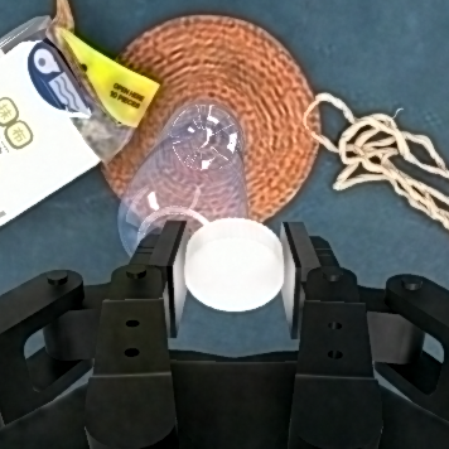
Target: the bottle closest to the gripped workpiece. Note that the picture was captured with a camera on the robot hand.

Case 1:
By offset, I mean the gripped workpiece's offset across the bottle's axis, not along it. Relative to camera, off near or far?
Near

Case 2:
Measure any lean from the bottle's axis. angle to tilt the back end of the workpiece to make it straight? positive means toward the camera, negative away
+12°

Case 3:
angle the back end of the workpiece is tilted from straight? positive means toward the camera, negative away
-12°

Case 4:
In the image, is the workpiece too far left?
No
